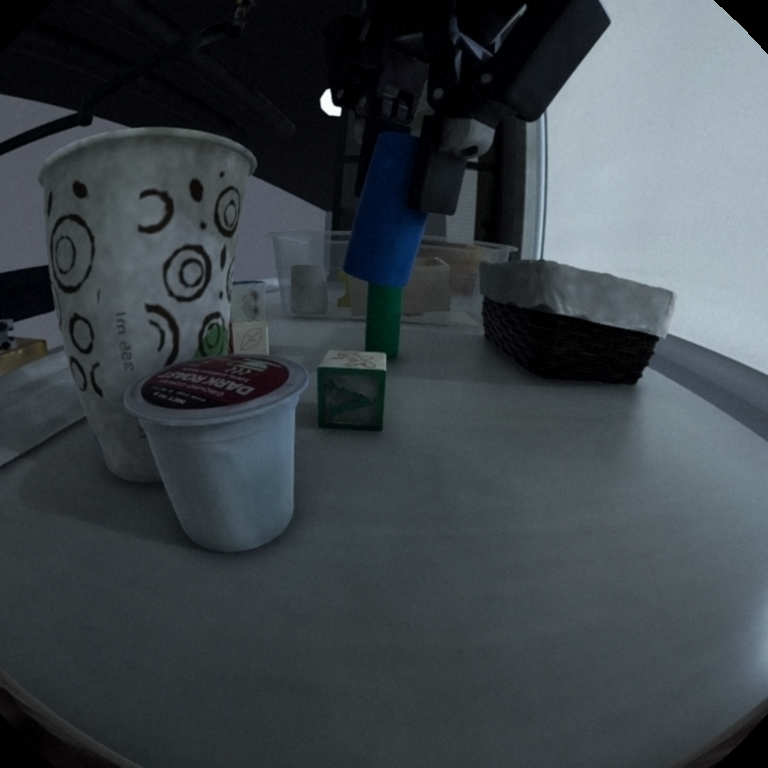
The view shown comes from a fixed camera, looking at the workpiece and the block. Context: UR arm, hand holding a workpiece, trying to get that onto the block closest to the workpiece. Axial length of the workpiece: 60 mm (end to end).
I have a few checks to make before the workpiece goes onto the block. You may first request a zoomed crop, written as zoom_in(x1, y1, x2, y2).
zoom_in(190, 60, 560, 430)
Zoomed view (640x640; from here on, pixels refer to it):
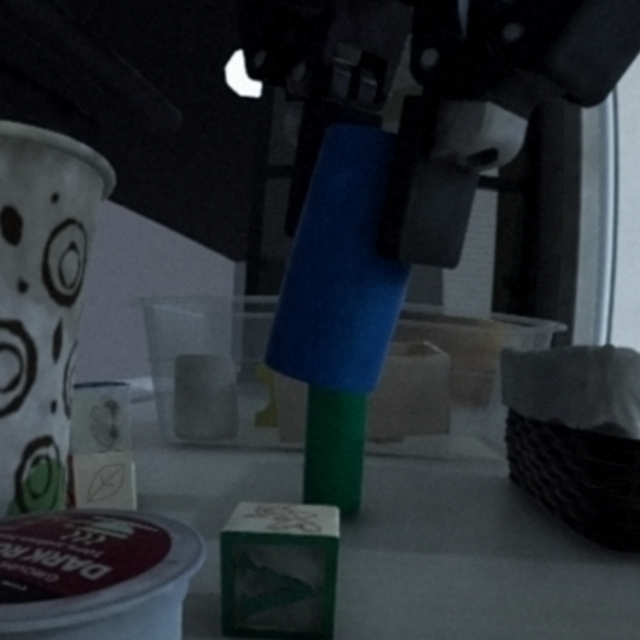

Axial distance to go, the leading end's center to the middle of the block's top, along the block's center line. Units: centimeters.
3.88 cm

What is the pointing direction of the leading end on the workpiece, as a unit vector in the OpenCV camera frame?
[-0.26, 0.85, 0.46]

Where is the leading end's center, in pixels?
[319, 374]

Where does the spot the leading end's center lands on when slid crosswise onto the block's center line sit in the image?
[289, 372]

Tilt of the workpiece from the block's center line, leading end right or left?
Left

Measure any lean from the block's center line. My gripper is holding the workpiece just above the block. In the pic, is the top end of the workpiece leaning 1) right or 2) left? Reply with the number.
1

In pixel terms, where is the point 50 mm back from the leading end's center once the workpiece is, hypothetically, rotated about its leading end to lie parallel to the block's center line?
[330, 180]

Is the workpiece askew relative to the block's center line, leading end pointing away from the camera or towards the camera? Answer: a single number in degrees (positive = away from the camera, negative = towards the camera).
10

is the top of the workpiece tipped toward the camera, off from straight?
yes

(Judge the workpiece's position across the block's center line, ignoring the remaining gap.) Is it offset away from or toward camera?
Toward

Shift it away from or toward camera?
Away

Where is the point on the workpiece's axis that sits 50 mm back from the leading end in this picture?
[374, 181]

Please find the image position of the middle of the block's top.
[284, 516]

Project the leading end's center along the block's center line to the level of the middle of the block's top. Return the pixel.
[311, 524]
